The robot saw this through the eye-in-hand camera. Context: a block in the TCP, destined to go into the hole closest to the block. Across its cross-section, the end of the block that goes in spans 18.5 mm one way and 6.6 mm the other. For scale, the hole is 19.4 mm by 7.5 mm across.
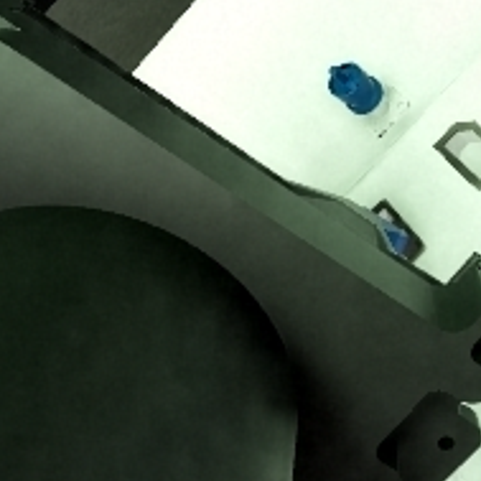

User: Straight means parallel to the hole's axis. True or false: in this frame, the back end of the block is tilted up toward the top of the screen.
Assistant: False
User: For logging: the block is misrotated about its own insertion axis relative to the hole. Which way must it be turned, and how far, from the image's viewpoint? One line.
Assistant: clockwise 15 degrees
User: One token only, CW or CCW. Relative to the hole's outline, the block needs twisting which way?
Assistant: CW
